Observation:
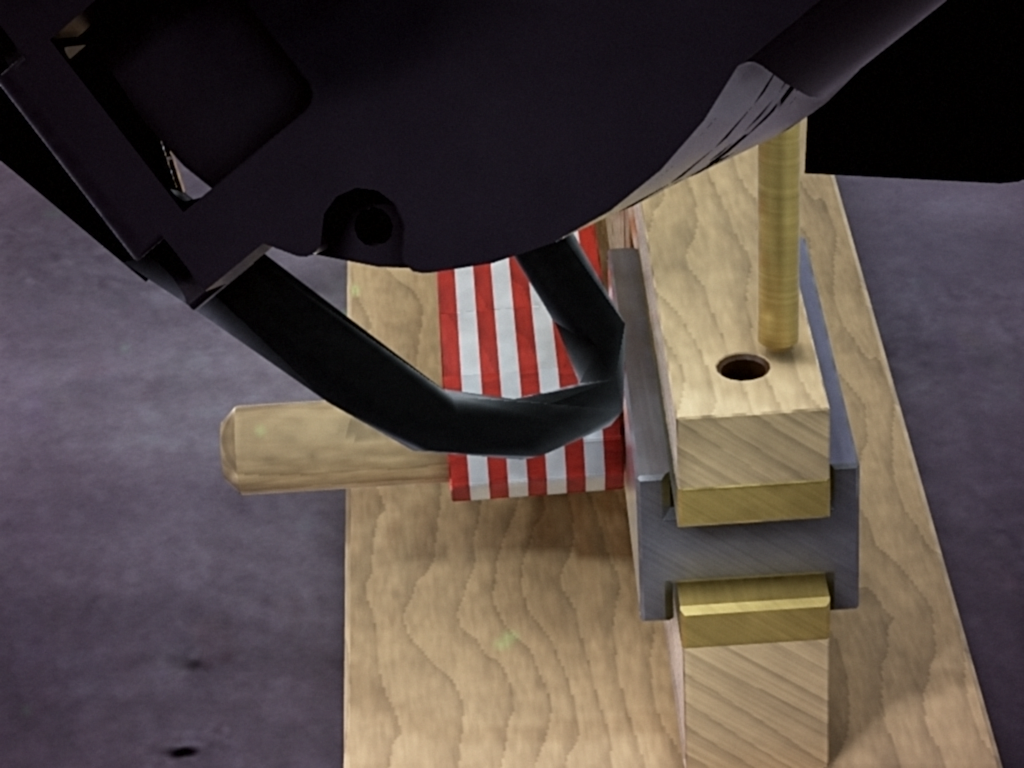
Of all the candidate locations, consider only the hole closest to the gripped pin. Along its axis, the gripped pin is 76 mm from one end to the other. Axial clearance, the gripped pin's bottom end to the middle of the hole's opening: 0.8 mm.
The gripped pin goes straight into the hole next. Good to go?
Not yet. Tilt the gripped pin's back end 3.3° towards the camera, pivoting on its lower end. Move the gripped pin 5 mm left and 4 mm towards the camera. Then slide it straight in.
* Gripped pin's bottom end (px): (777, 347)
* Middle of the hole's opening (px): (743, 366)
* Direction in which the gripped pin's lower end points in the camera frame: [0.03, 0.88, 0.47]
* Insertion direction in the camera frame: [0.05, 0.85, 0.52]
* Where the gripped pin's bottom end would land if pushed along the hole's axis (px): (777, 351)
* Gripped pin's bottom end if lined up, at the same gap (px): (743, 361)
